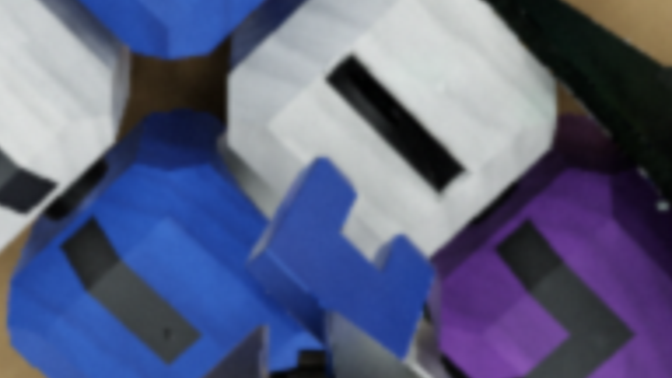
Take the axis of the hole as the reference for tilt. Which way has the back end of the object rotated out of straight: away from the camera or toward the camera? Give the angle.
Away from the camera, 3°
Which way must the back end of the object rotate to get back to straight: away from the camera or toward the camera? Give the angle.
Toward the camera, 3°
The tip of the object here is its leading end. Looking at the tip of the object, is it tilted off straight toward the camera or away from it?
Toward
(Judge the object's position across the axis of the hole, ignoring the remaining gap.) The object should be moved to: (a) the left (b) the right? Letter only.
b
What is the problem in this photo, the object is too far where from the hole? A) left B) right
A
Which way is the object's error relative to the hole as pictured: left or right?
Left
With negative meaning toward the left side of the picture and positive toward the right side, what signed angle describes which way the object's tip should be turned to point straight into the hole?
-16°
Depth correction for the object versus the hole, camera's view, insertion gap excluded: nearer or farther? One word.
nearer
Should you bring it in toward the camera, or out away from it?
In toward the camera
